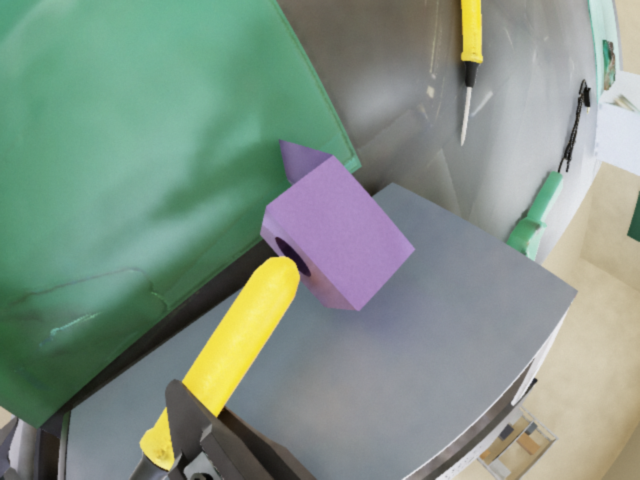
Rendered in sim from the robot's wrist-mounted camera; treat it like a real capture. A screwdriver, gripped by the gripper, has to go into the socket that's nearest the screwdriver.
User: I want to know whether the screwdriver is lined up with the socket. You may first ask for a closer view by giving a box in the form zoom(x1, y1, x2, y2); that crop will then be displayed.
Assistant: zoom(160, 220, 350, 410)
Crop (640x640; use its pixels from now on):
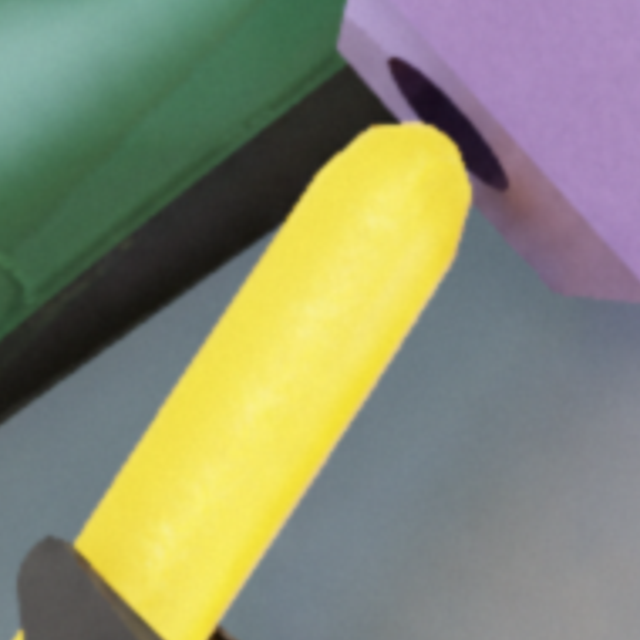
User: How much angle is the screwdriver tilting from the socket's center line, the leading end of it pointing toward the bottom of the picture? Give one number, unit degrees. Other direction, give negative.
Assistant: -13
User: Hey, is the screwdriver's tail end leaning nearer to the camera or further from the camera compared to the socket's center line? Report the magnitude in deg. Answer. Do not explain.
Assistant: Nearer, 10 degrees
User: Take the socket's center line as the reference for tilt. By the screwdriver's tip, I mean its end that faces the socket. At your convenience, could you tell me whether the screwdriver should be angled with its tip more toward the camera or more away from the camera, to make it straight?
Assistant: Toward
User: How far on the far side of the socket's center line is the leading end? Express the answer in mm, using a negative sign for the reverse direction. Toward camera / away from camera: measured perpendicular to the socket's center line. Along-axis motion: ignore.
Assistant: 0
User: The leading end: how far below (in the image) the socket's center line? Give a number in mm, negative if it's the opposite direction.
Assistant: 0
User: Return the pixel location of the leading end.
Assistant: (436, 140)
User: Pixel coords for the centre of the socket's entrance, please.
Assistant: (447, 125)
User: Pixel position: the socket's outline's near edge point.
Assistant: (462, 111)
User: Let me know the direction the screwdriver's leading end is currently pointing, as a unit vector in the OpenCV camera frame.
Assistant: [0.49, -0.74, 0.46]
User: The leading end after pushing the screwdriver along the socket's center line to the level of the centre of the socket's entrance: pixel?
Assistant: (449, 128)
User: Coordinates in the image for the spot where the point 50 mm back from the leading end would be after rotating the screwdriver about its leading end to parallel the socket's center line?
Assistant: (129, 414)
